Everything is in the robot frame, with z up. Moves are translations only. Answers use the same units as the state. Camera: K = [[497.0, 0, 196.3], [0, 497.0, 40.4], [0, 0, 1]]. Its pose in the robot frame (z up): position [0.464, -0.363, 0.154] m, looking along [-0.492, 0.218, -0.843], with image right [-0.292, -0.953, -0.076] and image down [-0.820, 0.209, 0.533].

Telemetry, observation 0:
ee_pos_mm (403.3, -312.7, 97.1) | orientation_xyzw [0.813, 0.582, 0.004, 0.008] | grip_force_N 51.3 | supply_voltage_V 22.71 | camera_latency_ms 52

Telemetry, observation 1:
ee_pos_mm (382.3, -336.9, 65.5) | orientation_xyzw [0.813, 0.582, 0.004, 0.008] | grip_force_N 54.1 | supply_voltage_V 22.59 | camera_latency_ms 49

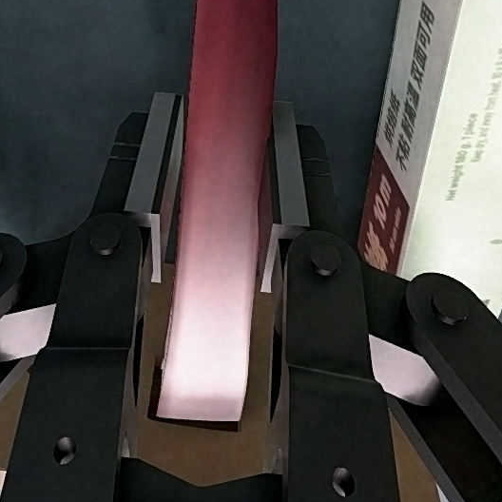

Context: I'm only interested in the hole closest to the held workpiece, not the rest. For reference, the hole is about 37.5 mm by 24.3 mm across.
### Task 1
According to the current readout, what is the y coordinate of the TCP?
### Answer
-336.9

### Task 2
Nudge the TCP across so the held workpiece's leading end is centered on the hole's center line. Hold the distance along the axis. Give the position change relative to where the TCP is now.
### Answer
(0.3, 0.7, -1.9)

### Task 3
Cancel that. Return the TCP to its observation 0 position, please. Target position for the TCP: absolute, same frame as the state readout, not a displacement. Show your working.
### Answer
Now at (382.3, -336.9, 65.5)
Move by (21.0, 24.2, 31.6)
x: 382.3 + 21.0 = 403.3
y: -336.9 + 24.2 = -312.7
z: 65.5 + 31.6 = 97.1
=> (403.3, -312.7, 97.1)

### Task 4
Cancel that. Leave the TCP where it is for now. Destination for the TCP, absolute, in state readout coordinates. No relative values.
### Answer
(382.3, -336.9, 65.5)
